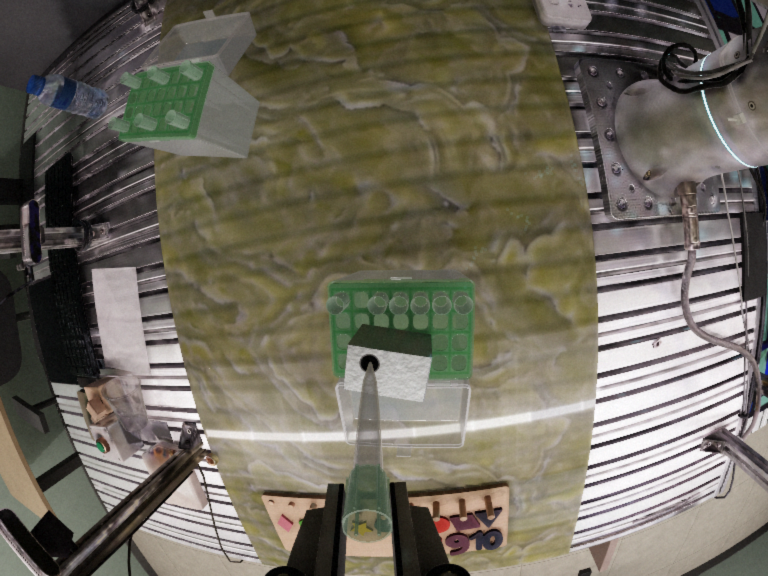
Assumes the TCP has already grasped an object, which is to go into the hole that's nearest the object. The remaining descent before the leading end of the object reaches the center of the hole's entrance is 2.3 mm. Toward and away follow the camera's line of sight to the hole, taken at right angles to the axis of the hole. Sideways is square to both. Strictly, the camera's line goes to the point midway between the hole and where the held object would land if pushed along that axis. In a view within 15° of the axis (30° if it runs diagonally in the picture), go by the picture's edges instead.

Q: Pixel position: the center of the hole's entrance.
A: (369, 363)
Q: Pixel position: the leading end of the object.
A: (370, 362)
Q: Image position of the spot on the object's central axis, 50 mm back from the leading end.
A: (369, 392)
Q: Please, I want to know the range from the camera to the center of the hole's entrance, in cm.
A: 24.1 cm
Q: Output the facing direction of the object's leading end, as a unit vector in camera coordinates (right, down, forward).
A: [-0.03, -0.11, 0.99]
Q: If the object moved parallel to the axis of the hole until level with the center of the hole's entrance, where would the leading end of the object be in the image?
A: (370, 361)
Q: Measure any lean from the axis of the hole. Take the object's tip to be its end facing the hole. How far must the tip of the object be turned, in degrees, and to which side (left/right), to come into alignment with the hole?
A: 7 degrees, right
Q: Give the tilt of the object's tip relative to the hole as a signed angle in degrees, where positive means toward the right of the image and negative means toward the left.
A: -7°
